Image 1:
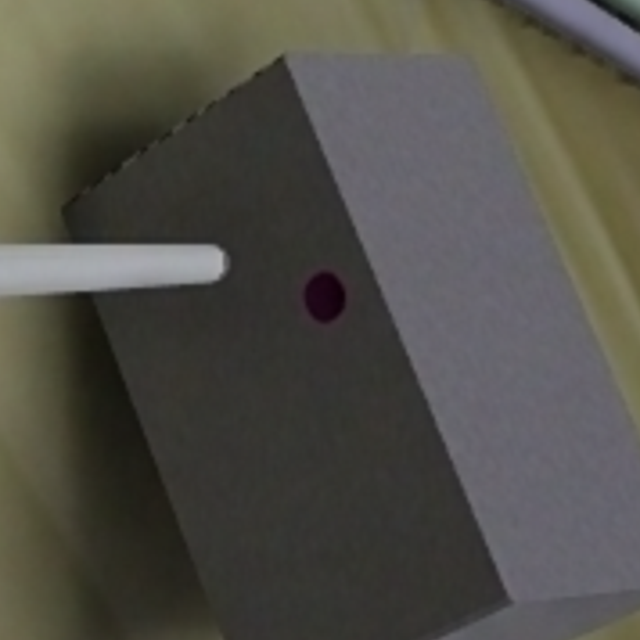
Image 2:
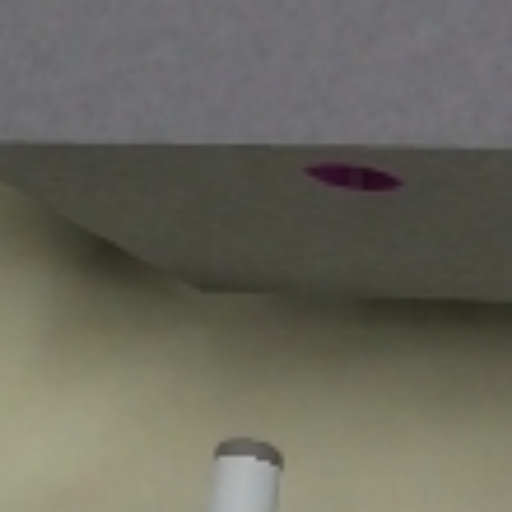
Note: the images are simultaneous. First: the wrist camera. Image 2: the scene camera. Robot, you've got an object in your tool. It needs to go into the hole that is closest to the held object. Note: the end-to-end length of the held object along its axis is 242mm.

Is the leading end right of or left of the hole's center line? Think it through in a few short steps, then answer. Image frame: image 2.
Leading end at (249, 449), hole at (354, 177)
Gap along the axis ≈ 17.1 mm
Pushed straight in, it lands at (287, 169)
Its miss has a component of 67.4 px left
Scale that way ≈ 16.72 px/mm
Offset = 67.4 / 16.72 = 4.0 mm
Answer: left

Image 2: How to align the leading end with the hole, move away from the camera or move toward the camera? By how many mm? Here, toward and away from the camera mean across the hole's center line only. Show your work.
Image 2: leading end at (249, 449), hole at (354, 177)
Image 1: leading end at (213, 263), hole at (324, 297)
Let g be the gap along the axis, d the offset away from image 2's camera, and s the offset to the right in image 2
s ≈ -4.0 mm
In image 2 it looks 16.7 mm out along the axis: 0.97 g + 0.24 d = 16.7
In image 1 it looks 11.0 mm out along the axis: 0.64 g + 0.77 d + 0.05 s = 11.0
Solving: g = 17.1 mm, d = 0.3 mm
Answer: 0.3 mm toward

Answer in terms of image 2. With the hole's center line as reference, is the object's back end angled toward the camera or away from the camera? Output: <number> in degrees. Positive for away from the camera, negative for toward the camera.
-11
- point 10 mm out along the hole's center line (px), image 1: (261, 299)
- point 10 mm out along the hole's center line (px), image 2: (333, 340)
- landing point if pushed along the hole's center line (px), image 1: (323, 260)

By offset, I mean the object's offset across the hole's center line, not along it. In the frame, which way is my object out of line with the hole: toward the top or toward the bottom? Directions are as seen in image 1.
top
